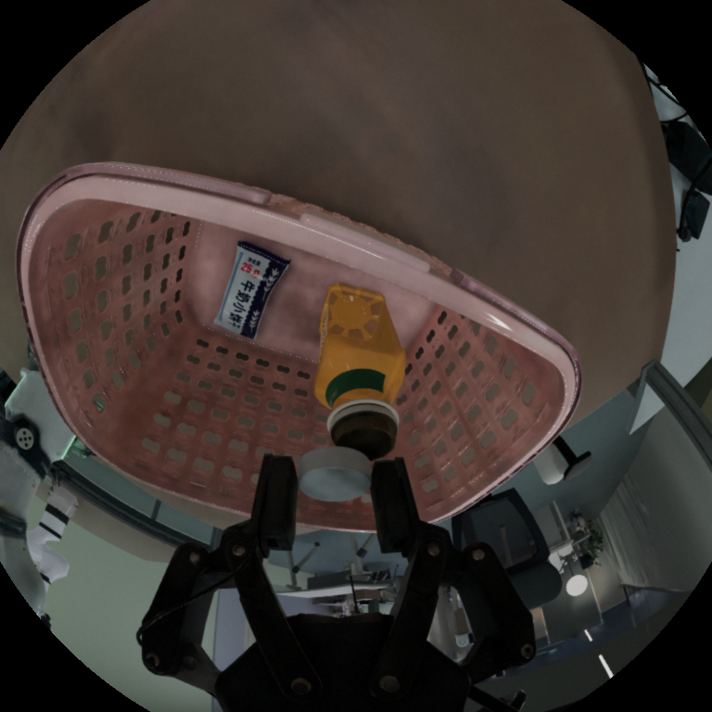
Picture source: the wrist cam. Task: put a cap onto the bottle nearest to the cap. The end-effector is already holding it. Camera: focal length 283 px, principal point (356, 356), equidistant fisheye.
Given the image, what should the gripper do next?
Shift the cap 17.5 mm right and 6.2 mm closer to the camera. Then push it straight on.
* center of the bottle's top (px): (365, 446)
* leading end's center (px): (334, 466)
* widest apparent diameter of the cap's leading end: 72 px
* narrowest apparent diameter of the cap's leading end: 38 px
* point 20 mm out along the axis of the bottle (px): (368, 477)
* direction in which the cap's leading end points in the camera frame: [-0.07, -0.58, 0.81]
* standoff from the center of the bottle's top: 8.6 mm
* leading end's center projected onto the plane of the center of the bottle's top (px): (334, 453)
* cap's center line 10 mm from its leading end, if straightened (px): (334, 482)
